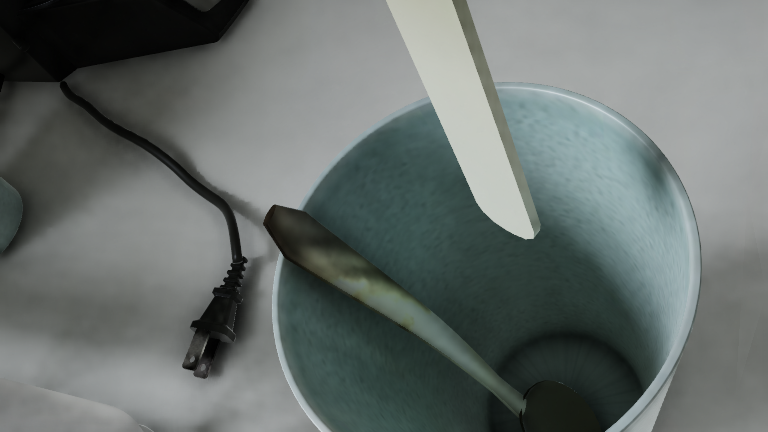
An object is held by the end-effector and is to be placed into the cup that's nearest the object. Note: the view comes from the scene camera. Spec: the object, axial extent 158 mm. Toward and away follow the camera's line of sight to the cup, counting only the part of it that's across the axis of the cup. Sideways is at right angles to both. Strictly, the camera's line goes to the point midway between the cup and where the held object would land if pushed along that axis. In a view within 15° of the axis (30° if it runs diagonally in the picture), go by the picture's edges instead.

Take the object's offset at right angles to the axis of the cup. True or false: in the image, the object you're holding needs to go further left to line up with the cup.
True
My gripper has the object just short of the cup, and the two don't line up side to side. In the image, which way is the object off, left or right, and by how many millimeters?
Right, 11.8 mm
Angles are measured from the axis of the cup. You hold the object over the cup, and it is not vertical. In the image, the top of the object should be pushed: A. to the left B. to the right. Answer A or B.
A
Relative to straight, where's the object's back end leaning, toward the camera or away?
It's leaning away from the camera.
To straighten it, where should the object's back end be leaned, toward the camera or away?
It should be leaned toward the camera.
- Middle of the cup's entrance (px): [463, 259]
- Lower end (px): [513, 228]
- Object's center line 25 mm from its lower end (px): [485, 155]
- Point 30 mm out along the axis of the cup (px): [415, 188]
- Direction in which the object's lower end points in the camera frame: [0.34, 0.52, 0.79]
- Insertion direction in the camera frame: [0.36, 0.46, 0.81]
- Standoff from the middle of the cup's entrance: 2.0 mm
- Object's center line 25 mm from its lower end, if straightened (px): [482, 164]
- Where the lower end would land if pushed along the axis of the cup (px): [515, 232]
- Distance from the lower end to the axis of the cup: 11.9 mm
